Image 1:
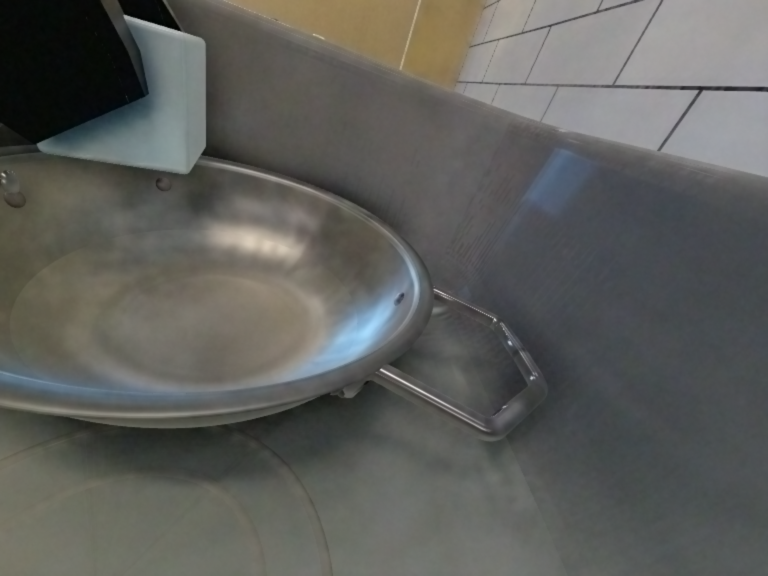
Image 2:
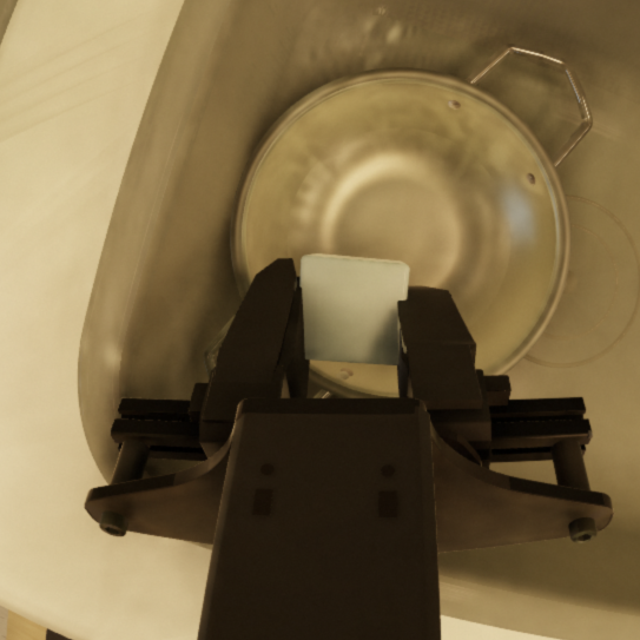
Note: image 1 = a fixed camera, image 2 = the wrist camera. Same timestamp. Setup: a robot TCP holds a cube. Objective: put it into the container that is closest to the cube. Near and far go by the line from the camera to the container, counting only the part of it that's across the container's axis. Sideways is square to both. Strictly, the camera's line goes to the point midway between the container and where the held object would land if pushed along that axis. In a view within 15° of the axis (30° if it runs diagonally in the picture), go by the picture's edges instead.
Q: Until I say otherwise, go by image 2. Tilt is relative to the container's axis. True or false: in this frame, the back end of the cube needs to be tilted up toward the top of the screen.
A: True

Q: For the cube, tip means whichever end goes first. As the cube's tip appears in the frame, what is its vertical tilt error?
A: Tip tilted up

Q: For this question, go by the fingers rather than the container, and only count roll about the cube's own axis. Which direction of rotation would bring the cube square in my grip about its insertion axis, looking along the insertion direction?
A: Counterclockwise

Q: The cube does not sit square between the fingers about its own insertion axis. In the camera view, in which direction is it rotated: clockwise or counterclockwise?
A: Clockwise

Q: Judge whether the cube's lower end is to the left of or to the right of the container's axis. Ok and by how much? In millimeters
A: left, 13 mm

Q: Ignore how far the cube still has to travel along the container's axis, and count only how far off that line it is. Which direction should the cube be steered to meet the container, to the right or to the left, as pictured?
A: It should be steered to the right.

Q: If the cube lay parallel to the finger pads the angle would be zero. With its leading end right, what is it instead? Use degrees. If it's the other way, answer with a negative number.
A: 0

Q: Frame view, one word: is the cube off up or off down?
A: down

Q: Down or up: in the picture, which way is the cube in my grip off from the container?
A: down
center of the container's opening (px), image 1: (227, 222)
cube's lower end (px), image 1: (137, 151)
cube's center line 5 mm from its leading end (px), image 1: (134, 125)
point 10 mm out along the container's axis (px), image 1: (230, 178)
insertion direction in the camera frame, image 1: [-0.31, 0.81, 0.49]
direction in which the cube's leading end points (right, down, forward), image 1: [-0.25, 0.83, 0.50]
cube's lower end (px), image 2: (356, 300)
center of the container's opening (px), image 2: (402, 235)
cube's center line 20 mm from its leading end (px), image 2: (352, 309)
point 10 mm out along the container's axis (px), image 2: (404, 233)
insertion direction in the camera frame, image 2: [0.04, -0.06, 1.00]
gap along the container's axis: 8 mm
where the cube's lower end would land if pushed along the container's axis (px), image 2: (356, 298)
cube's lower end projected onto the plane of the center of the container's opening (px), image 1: (140, 187)

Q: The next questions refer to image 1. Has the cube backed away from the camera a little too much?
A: Yes
